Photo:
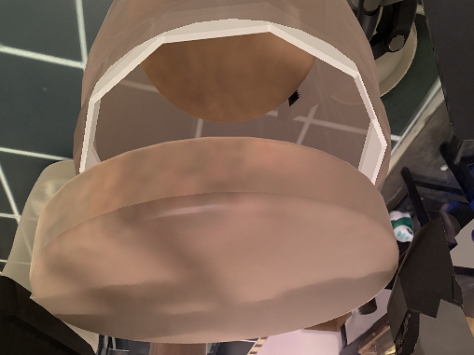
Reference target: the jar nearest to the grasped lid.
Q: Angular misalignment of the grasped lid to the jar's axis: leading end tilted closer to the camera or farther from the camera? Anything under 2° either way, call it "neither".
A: closer
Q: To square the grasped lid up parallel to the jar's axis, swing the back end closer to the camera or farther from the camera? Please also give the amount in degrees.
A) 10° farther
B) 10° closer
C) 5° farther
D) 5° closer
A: B
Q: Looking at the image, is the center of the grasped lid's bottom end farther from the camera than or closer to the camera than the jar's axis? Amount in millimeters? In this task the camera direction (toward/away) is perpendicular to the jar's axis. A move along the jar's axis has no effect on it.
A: 12 mm farther
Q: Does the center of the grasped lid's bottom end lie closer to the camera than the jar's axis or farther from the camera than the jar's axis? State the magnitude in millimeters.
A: 12 mm farther
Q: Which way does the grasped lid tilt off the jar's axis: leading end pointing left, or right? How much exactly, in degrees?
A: 3° left
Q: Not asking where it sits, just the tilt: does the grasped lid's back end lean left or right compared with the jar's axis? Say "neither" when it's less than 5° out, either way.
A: neither
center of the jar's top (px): (234, 190)
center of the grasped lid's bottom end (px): (216, 254)
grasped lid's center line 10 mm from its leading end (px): (218, 281)
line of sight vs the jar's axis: 42°
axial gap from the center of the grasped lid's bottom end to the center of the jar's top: 18 mm
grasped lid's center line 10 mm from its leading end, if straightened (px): (216, 279)
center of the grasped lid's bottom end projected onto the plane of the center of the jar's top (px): (216, 214)
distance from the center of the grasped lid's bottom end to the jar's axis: 13 mm
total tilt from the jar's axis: 11°
